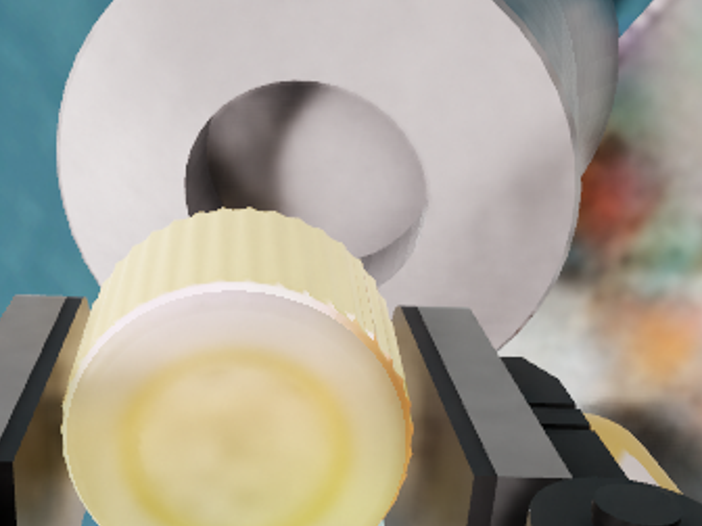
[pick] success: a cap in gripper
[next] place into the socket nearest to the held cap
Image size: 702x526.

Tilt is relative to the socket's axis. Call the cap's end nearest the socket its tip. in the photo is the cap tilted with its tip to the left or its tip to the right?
left
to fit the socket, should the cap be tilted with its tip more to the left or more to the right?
right
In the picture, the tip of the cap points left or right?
left
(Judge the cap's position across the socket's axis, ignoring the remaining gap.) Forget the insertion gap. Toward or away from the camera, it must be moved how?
Away from the camera
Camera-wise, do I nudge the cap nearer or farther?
farther
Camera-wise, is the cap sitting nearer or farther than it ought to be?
nearer
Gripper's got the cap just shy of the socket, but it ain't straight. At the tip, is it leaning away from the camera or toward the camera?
Away
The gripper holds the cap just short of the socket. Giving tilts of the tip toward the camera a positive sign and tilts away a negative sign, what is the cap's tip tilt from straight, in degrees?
-13°
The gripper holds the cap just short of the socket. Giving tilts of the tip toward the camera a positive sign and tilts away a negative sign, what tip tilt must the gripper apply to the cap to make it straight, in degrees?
+13°
